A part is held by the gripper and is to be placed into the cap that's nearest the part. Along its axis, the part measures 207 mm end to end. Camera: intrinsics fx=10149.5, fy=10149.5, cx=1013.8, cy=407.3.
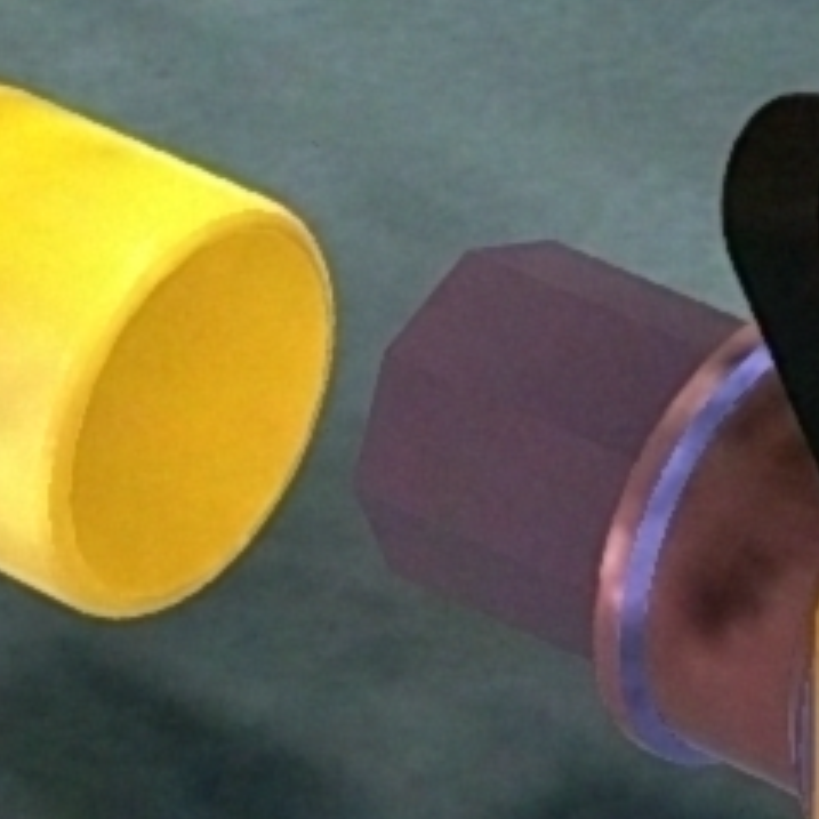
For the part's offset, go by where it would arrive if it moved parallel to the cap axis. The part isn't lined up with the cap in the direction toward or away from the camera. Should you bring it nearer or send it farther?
Nearer
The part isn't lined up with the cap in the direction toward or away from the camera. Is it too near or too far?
Too far
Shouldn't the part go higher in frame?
No
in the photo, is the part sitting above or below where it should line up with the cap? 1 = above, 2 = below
1
